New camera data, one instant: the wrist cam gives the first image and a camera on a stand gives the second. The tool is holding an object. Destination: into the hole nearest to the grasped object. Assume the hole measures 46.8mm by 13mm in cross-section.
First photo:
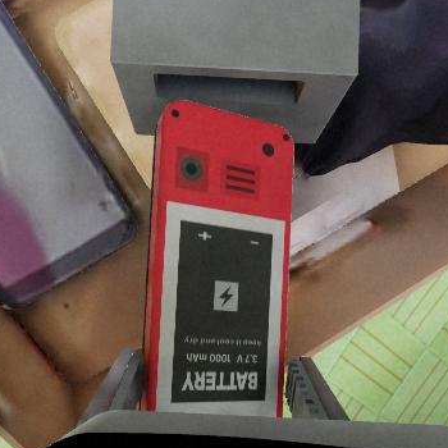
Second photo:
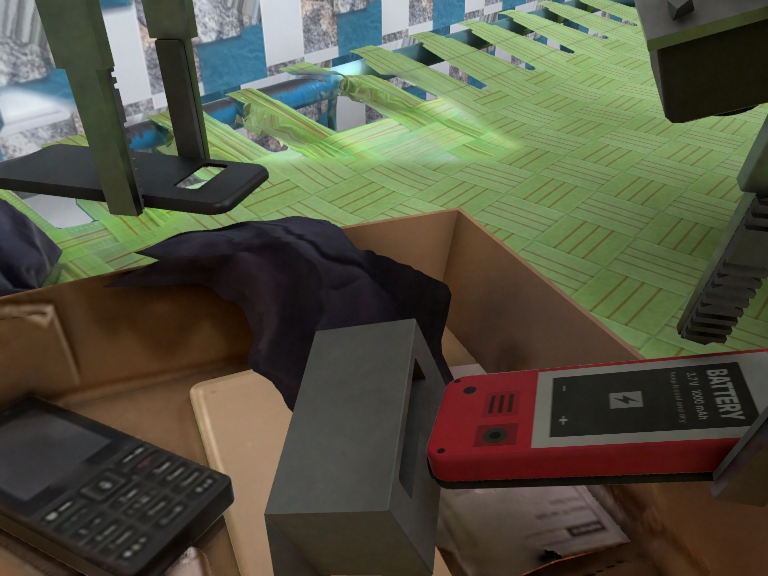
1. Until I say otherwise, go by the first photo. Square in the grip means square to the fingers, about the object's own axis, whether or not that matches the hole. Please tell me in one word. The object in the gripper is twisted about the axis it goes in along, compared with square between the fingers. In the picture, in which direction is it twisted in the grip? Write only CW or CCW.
CW
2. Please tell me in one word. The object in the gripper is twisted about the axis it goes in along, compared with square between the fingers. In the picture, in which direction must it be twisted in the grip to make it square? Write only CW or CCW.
CCW
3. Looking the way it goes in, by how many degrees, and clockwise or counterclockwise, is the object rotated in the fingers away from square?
It's rotated 21° clockwise away from square.
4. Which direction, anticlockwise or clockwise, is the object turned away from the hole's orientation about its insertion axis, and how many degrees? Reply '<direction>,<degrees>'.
clockwise,21
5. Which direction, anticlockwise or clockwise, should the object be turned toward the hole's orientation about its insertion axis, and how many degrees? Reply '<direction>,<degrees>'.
anticlockwise,21
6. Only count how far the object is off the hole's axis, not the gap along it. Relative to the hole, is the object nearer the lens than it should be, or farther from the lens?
Farther
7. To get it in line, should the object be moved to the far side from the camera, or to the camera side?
To the camera side, 4.2 mm.
